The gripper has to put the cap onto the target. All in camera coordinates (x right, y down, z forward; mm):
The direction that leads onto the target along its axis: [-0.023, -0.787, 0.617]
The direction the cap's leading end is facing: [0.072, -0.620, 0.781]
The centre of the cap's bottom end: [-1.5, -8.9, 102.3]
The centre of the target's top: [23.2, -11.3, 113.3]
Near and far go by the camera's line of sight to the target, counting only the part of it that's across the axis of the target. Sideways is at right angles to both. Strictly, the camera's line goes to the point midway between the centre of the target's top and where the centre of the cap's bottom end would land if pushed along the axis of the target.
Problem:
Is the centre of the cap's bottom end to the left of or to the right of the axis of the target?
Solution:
Left
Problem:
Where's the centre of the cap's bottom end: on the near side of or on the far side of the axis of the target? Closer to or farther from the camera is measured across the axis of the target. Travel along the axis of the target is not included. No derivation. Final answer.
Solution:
Near side
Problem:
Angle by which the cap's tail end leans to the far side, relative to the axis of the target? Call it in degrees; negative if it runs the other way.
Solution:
-14
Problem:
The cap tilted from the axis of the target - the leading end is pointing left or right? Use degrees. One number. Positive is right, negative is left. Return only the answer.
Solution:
3
